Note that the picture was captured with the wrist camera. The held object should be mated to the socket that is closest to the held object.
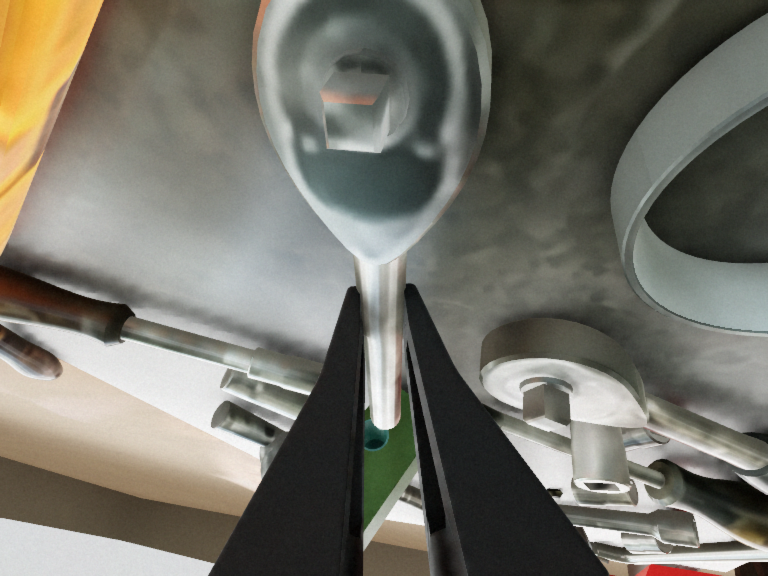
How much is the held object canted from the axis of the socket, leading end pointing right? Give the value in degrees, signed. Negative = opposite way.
-1
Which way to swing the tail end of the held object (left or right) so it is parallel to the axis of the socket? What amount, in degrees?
1 degree left
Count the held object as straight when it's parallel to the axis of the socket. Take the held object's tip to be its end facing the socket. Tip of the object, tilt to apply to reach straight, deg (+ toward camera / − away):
-6°
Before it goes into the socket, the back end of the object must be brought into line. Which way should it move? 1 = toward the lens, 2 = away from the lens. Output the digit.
1
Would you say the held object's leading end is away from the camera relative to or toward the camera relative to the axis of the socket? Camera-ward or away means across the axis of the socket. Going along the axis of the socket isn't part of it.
Toward
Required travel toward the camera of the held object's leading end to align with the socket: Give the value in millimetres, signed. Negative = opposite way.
-5.2
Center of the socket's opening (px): [373, 434]
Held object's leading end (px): [385, 416]
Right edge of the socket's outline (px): [387, 433]
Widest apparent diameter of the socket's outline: 29 px
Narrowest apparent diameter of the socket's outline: 28 px
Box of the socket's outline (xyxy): [358, 420, 387, 449]
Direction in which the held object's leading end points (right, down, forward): [0.02, 0.67, 0.74]
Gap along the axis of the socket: 41.1 mm
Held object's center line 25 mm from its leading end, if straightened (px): [384, 394]
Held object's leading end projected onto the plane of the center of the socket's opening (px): [386, 443]
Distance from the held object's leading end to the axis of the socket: 8.3 mm
